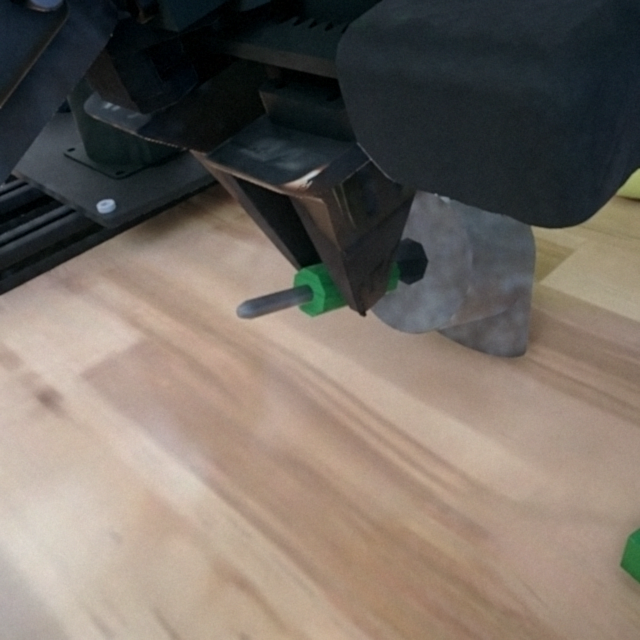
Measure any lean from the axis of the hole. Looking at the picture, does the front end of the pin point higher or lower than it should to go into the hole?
higher

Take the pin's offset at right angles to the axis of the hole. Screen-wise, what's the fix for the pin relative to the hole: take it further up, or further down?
Take it further up on the screen.

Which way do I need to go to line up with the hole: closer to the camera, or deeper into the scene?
Deeper into the scene.

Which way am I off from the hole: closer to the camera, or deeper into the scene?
Closer to the camera.

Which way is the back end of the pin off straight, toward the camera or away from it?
Away from the camera, by 6°.

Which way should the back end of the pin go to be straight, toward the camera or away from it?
Toward the camera, by 6°.

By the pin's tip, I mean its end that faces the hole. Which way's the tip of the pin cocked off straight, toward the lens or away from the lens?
Toward
